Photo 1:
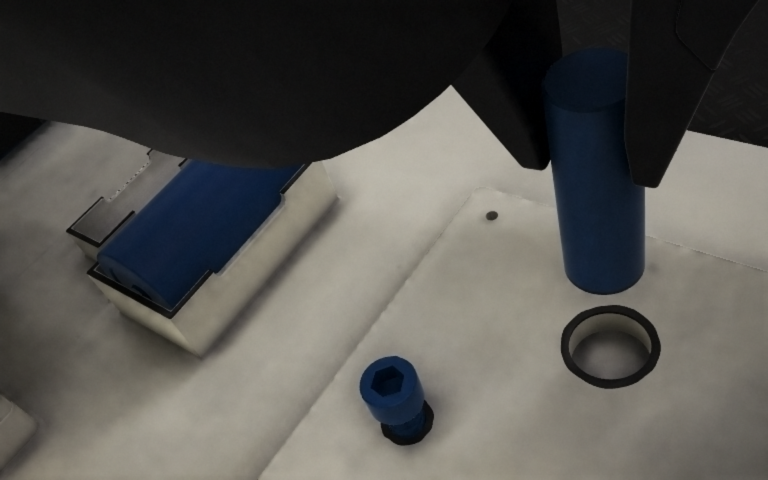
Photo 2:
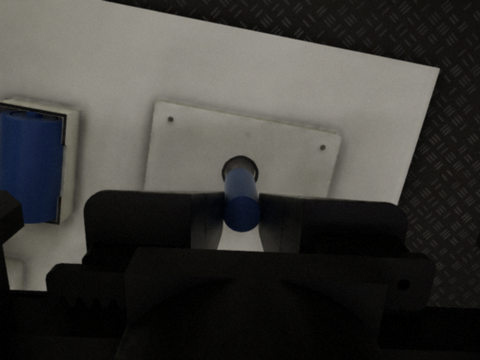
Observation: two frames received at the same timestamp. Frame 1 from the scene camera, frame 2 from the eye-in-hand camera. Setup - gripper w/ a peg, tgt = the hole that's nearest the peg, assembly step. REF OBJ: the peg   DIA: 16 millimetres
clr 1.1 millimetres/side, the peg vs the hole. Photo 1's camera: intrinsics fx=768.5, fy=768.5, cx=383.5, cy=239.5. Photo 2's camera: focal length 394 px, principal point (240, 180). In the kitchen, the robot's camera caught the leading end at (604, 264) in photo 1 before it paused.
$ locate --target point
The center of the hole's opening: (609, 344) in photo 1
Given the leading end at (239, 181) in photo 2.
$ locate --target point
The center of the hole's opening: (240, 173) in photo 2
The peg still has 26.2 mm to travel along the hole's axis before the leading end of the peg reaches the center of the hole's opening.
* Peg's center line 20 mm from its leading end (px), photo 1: (599, 198)
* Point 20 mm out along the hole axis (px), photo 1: (604, 292)
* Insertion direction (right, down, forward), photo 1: [0.26, 0.64, 0.72]
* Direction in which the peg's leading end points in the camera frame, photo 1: [0.25, 0.64, 0.73]
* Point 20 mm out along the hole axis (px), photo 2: (240, 183)
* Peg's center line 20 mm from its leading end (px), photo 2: (240, 193)
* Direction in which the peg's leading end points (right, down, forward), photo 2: [-0.02, -0.27, 0.96]
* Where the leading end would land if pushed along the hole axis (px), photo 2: (239, 169)
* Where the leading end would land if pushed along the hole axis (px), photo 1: (609, 335)
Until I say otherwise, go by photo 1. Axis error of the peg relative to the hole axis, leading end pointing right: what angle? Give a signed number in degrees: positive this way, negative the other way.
-1
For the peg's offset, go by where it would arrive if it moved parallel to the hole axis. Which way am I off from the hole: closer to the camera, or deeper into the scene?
Deeper into the scene.
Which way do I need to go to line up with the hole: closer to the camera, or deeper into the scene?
Closer to the camera.
